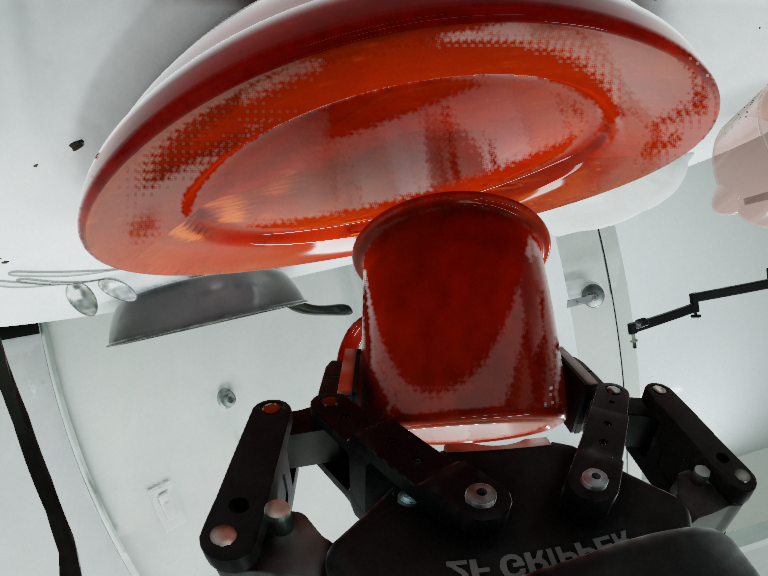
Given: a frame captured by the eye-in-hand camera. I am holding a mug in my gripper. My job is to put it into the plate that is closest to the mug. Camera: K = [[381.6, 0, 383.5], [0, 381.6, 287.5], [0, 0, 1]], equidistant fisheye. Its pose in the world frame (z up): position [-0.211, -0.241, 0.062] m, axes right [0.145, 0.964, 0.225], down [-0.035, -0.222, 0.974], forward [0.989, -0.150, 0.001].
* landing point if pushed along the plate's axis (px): [439, 204]
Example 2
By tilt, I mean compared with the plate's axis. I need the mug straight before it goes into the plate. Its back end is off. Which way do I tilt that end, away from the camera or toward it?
Away from the camera.
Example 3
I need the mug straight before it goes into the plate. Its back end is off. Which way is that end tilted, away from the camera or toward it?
Toward the camera.
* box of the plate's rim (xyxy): [96, 49, 670, 272]
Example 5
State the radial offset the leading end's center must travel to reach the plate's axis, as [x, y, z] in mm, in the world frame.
[-14.3, -21.5, 0.0]
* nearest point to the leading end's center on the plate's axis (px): [404, 266]
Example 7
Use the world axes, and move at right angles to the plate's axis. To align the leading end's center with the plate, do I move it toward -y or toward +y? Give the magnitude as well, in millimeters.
-y, 22 mm
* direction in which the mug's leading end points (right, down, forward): [0.01, -0.88, 0.48]
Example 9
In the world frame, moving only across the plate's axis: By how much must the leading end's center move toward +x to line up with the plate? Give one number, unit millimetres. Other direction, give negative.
-14
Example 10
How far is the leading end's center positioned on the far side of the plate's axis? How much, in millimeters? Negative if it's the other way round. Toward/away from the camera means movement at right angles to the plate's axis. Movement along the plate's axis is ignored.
14
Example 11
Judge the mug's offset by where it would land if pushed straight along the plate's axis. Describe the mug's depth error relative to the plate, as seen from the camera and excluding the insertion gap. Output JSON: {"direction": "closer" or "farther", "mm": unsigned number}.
{"direction": "farther", "mm": 14}
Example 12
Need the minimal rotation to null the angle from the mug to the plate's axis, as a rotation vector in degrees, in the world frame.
[-8, 30, 0]
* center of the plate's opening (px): [391, 209]
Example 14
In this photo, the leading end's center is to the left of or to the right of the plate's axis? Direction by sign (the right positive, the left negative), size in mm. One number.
22
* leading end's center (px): [452, 256]
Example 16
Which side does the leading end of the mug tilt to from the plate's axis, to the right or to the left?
right
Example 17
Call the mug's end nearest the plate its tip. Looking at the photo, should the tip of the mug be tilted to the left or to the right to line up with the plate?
To the left.
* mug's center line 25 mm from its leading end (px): [456, 305]
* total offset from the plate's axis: 26 mm
